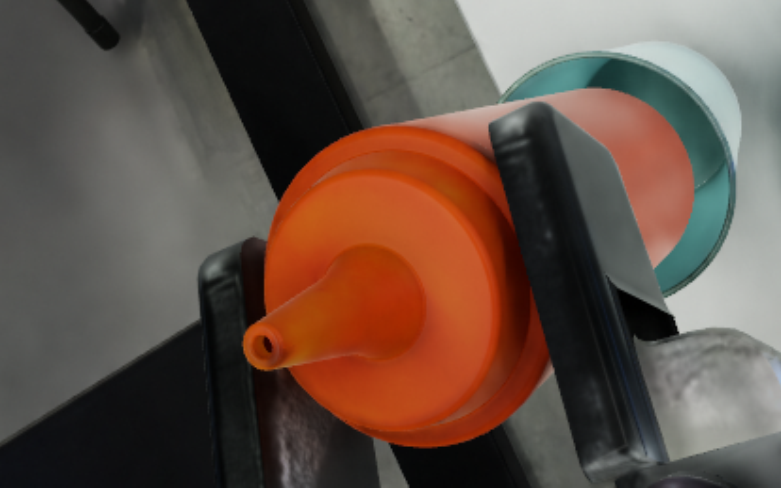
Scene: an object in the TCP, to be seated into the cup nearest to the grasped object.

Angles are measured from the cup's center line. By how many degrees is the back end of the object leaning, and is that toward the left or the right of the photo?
3°, toward the left.

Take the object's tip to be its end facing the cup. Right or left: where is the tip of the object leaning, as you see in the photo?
right

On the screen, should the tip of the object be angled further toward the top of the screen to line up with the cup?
Yes

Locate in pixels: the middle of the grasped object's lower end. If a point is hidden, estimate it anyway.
(597, 183)

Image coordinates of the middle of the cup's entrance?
(600, 181)

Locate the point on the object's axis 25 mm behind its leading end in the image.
(557, 204)

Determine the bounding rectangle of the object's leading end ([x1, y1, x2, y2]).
[507, 87, 695, 278]

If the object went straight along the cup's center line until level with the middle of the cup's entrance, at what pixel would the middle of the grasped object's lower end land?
(601, 179)
